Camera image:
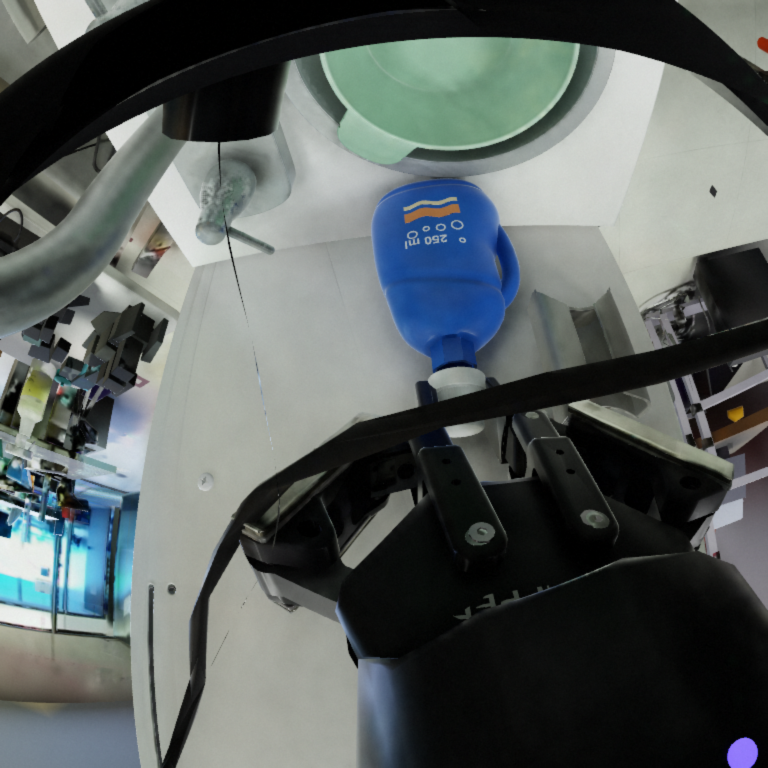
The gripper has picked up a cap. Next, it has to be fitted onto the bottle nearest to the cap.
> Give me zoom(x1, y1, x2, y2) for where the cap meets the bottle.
zoom(390, 320, 510, 440)
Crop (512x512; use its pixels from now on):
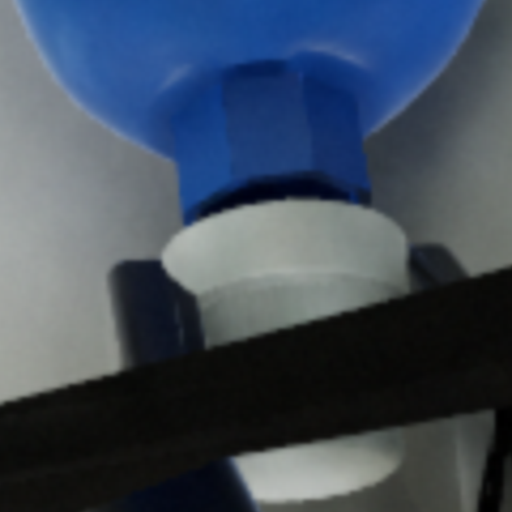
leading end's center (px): (283, 251)
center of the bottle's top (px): (277, 220)
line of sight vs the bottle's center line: 62.0°
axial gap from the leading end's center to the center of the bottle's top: 1 mm
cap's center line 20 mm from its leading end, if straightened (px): (306, 436)
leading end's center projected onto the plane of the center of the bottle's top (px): (281, 238)
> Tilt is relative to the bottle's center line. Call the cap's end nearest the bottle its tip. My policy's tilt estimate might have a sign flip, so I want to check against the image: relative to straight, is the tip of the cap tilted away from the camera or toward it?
The tip is tilted toward the camera.
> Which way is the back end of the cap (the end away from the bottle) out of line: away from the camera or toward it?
Away from the camera
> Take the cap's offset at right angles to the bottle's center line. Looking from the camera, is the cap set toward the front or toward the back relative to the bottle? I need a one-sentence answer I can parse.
It is set toward the back.
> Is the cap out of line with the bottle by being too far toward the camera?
No
